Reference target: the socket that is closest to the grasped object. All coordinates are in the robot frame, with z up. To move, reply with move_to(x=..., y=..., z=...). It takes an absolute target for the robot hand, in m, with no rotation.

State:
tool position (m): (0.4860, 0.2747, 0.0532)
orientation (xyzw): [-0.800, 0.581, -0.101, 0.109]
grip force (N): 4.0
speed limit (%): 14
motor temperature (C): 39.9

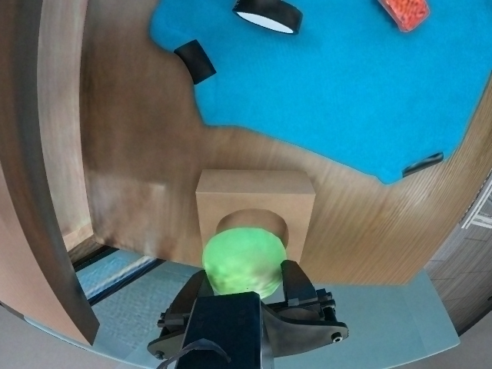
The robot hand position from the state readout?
(0.4860, 0.2747, 0.0532)

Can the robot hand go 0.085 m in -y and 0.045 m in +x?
move_to(x=0.5310, y=0.1897, z=0.0532)
